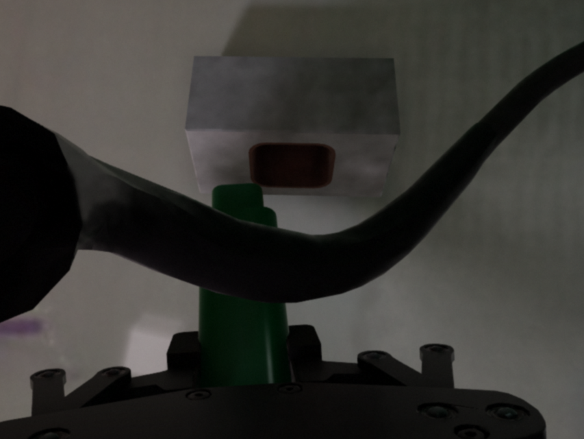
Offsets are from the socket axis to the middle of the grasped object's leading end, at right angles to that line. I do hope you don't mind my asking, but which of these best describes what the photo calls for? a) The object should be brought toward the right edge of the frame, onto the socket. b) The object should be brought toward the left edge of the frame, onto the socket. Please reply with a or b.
a
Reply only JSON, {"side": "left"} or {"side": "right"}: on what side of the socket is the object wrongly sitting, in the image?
{"side": "left"}
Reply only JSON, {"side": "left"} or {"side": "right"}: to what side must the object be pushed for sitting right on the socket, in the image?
{"side": "right"}
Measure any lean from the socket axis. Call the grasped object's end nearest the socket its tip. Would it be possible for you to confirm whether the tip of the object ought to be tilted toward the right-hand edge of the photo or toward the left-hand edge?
It ought to be tilted toward the right-hand edge.
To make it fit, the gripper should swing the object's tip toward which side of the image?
Right
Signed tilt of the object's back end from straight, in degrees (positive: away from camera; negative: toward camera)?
-14.6°
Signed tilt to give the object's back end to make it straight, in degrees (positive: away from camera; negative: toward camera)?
+14.6°
